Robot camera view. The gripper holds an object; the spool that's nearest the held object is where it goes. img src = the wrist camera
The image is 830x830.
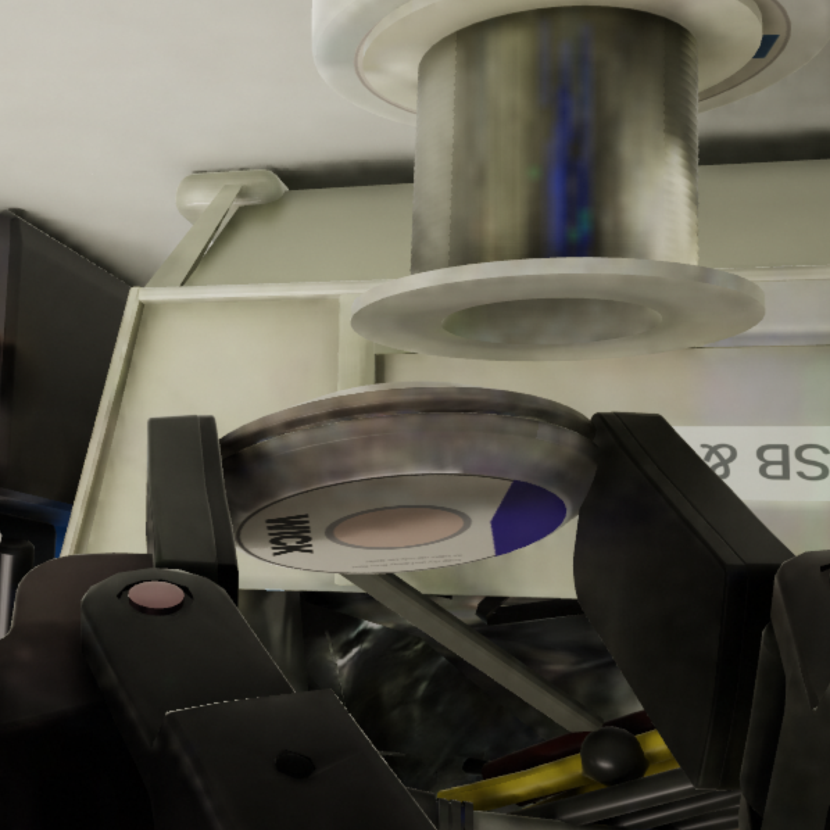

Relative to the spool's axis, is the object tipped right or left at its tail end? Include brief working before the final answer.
Leading end at (391, 428)
10 mm back along its center line: (400, 515)
If it were straight, that would be at (389, 520)
The difference has a component of 11.7 px right
At about 9.41 px/mm, that's 11.7 / 9.41 = 1.2 mm
Its tail end leans asin(1.2 / 10) = 7° that way, so its leading end points left
Final answer: right
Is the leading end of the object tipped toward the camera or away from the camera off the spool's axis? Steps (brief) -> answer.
If it were straight, the object would be seen about 81° from end-on
It's seen about 69° from end-on
Its tail end leans 81 - 69 = 12° toward the camera, so its leading end points away from the camera
Final answer: away
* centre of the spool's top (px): (548, 324)
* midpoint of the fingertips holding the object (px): (398, 496)
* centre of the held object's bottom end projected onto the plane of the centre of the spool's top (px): (394, 320)
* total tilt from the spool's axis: 14 deg
